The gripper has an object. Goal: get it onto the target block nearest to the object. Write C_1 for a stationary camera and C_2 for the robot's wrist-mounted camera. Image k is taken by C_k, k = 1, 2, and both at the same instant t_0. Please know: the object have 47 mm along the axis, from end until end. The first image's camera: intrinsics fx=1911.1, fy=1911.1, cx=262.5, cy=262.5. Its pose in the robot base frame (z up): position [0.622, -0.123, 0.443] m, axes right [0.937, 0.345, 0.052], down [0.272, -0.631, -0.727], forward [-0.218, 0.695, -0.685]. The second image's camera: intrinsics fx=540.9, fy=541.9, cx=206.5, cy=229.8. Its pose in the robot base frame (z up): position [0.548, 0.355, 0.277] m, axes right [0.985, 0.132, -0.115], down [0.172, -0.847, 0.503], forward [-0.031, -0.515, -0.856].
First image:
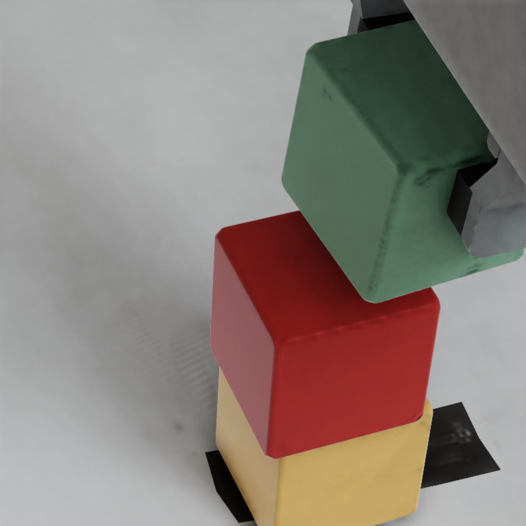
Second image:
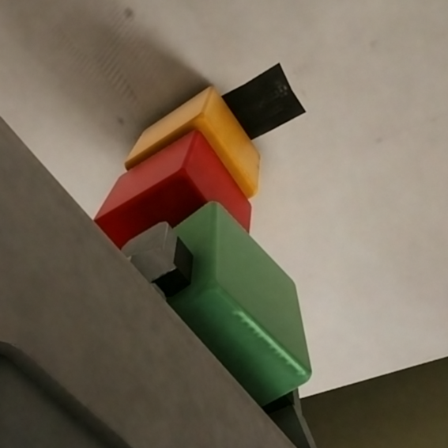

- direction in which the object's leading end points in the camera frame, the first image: [-0.14, 0.69, 0.71]
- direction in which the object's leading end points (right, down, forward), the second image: [0.02, -0.53, 0.85]
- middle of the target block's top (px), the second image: (168, 242)
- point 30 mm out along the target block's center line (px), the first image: (335, 178)
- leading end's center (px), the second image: (206, 275)
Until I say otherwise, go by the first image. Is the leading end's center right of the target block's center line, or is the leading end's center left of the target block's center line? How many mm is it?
17.7 mm right
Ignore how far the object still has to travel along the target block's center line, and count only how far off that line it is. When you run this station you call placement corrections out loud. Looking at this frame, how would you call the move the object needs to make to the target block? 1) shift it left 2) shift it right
1
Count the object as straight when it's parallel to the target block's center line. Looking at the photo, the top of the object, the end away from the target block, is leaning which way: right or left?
right
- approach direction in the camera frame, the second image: [0.11, -0.50, 0.86]
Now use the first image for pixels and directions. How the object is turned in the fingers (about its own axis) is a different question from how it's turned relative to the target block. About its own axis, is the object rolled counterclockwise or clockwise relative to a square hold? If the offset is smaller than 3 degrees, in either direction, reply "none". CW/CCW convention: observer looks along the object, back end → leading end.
counterclockwise
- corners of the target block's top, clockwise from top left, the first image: (212, 226), (371, 190), (444, 302), (277, 344)
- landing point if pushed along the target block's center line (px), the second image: (212, 246)
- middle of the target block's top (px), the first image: (326, 264)
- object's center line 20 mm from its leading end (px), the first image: (415, 165)
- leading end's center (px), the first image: (400, 221)
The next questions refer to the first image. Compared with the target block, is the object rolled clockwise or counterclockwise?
counterclockwise
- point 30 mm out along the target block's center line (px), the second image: (153, 287)
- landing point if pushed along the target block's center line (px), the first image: (392, 278)
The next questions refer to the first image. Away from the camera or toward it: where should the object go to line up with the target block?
Away from it
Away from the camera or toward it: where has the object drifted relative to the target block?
Toward it
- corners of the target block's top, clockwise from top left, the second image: (87, 225), (182, 168), (249, 260), (156, 305)
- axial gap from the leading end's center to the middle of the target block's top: 20.1 mm
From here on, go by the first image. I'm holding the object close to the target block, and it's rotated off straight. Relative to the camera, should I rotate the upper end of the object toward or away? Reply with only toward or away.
away
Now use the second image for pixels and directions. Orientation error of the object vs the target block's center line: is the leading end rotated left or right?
left
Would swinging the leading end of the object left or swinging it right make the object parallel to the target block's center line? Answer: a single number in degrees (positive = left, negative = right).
-5
